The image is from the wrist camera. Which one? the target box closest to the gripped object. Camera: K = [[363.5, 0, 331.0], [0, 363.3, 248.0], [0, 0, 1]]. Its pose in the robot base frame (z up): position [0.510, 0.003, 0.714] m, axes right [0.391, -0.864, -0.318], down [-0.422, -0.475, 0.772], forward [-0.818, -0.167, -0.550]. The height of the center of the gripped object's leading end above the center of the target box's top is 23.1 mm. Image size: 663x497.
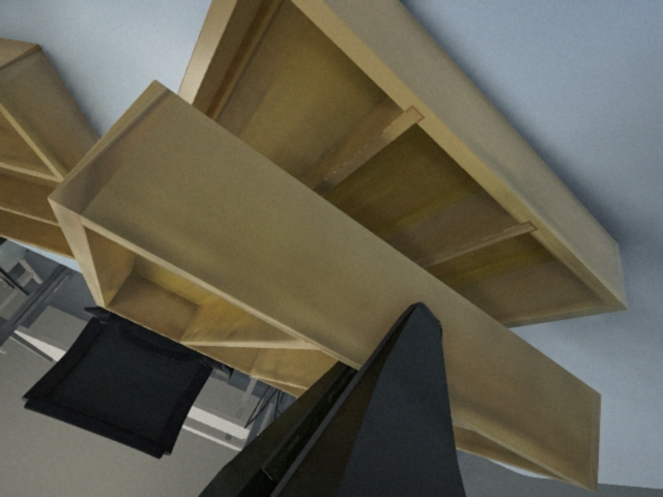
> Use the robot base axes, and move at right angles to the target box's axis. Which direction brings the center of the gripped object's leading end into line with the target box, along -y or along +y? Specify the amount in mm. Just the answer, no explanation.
5.4 mm +y
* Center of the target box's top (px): [308, 263]
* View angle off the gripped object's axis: 76°
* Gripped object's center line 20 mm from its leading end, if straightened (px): [280, 336]
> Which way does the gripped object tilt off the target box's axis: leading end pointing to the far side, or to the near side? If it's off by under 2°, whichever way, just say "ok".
Near side
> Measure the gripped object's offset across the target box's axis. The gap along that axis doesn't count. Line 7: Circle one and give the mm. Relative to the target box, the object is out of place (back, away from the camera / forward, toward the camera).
Back, away from the camera, 20.7 mm
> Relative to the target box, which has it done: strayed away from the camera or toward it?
away
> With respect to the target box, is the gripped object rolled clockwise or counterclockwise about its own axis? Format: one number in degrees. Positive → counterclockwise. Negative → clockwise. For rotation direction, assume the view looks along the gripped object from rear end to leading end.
1
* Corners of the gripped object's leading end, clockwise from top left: [154, 78], [601, 394], [327, 365], [126, 262]
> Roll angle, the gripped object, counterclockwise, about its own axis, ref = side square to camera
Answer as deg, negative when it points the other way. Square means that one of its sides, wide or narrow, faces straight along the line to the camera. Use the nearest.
-20
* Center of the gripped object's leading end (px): [293, 308]
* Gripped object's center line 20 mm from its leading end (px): [279, 337]
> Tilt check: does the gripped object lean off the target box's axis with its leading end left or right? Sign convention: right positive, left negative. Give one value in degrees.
1
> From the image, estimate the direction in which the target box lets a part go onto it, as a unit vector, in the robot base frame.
[0.00, 0.00, -1.00]
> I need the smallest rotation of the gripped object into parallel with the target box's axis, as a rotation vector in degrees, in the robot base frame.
[-1, 8, 0]
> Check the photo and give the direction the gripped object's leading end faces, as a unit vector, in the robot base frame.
[0.14, 0.01, -0.99]
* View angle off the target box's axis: 60°
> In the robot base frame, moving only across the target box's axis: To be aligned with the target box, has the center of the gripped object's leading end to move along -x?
No
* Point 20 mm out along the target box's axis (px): [297, 290]
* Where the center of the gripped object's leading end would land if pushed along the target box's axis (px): [305, 279]
